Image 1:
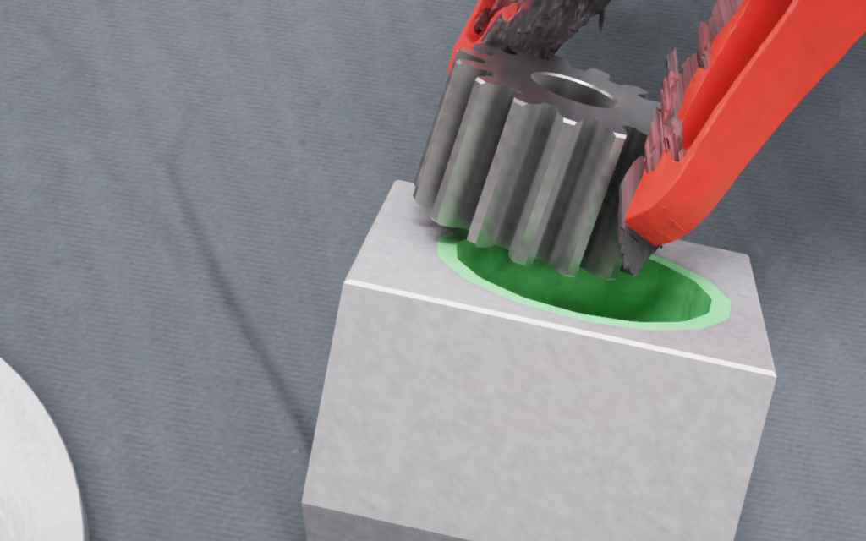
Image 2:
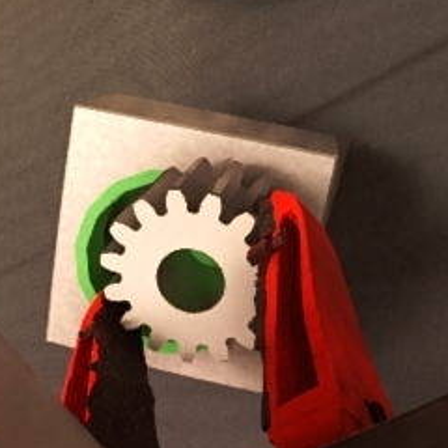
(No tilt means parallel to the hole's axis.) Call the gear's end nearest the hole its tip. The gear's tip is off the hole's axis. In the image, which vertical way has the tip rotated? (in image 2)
Up

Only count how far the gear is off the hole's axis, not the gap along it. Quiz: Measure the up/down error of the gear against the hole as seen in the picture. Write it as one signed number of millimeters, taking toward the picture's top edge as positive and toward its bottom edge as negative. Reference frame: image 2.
+9 mm

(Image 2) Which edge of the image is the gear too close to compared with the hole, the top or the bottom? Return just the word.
top

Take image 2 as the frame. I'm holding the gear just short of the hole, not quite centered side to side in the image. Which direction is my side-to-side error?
Rightward.

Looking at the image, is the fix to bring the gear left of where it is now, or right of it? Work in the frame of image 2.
The fix is to bring it left.

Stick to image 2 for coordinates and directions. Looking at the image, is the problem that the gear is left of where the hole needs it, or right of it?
It's right of it.

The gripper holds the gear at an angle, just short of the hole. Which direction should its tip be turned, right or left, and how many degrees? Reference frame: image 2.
Left, 4 degrees
